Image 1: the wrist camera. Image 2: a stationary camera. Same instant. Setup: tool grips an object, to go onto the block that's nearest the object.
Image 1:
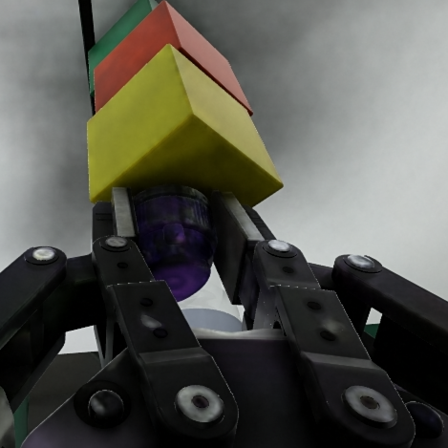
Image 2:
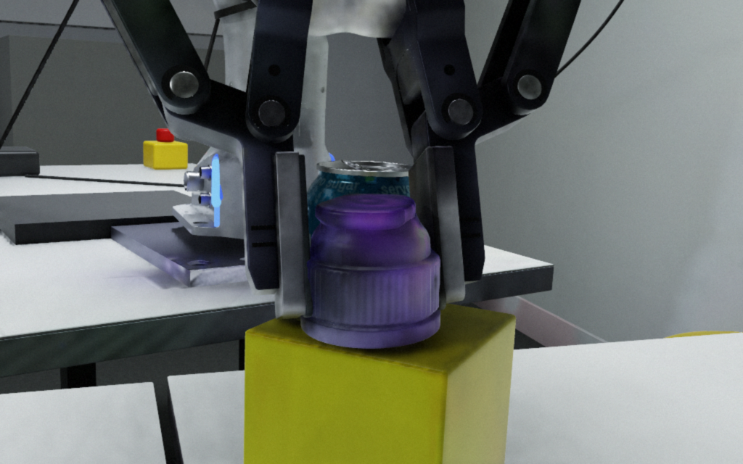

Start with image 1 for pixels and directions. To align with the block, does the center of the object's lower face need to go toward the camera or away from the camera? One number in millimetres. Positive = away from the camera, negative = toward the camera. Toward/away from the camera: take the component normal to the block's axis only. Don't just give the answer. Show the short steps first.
Image 1: leading end at [167, 214], block at [186, 194]
Image 2: leading end at [370, 324], block at [388, 321]
Let g be the gap along the axis, d the offset away from image 1's camera, and s the offset to the right in image 1
s ≈ -8.4 mm
In image 1 it looks 5.3 mm out along the axis: 0.72 g + 0.69 d + 0.02 s = 5.3
In image 2 it looks -0.8 mm out along the axis: 0.96 g - 0.25 d + 0.15 s = -0.8
Solving: g = 2.0 mm, d = 5.8 mm
Answer: -5.8

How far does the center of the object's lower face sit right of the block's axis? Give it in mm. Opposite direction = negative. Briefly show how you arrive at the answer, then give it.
Leading end at [167, 214], block at [186, 194]
Gap along the axis ≈ 2.0 mm
Pushed straight on, it lands at [166, 210]
Its miss has a component of 23.5 px left
Scale that way ≈ 2.8 px/mm
Offset = 23.5 / 2.8 = 8.4 mm
Answer: -8.4
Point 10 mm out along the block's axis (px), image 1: [192, 215]
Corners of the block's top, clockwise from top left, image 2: [242, 329], [347, 284], [517, 314], [447, 373]
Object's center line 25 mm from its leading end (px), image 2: [370, 217]
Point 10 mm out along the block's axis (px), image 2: [390, 281]
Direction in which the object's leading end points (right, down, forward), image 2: [0.00, 0.98, 0.22]
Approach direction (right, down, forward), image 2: [-0.04, 0.98, 0.18]
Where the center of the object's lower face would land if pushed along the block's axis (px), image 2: [370, 332]
